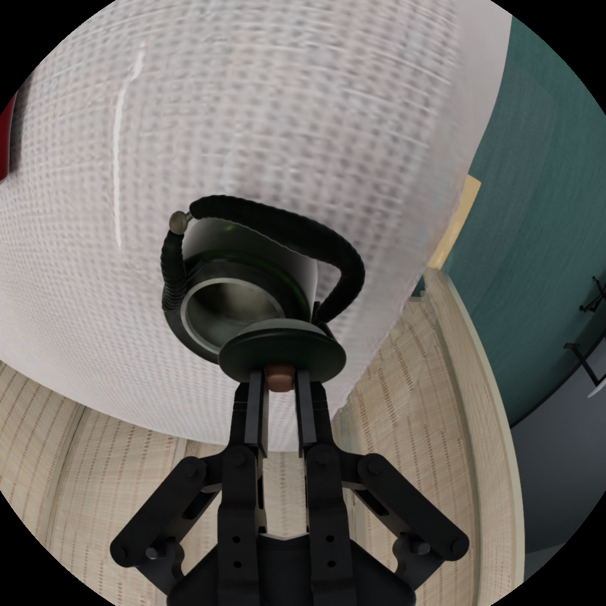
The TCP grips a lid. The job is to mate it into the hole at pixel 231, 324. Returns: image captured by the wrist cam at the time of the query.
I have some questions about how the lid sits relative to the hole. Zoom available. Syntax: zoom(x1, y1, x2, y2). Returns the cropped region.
zoom(90, 110, 450, 470)
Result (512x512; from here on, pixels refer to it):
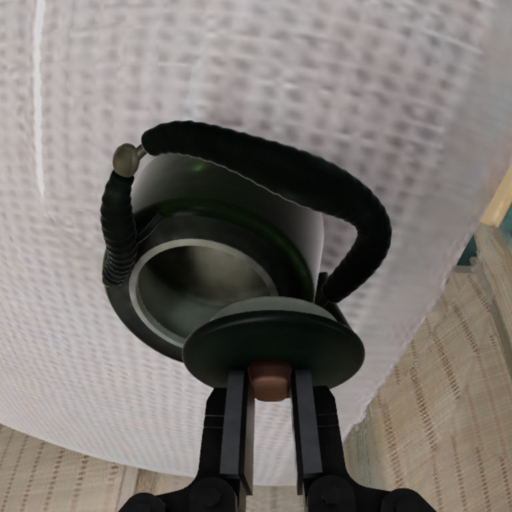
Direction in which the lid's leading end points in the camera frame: [-0.05, -0.76, 0.65]
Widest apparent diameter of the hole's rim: 140 px
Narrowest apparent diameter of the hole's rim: 100 px
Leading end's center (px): x=273, y=334
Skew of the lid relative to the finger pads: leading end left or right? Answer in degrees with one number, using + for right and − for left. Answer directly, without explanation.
0
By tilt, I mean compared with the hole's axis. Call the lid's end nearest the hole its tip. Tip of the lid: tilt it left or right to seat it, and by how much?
Right by 4°
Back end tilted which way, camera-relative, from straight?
Away from the camera.
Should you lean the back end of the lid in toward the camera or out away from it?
toward
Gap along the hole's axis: 12 mm
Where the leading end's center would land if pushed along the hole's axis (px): x=274, y=311
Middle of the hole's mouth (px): x=202, y=305
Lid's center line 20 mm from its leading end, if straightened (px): x=271, y=380
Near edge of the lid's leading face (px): x=287, y=295
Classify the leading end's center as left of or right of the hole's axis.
Right
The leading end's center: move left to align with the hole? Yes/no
Yes
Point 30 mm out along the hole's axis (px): x=186, y=369
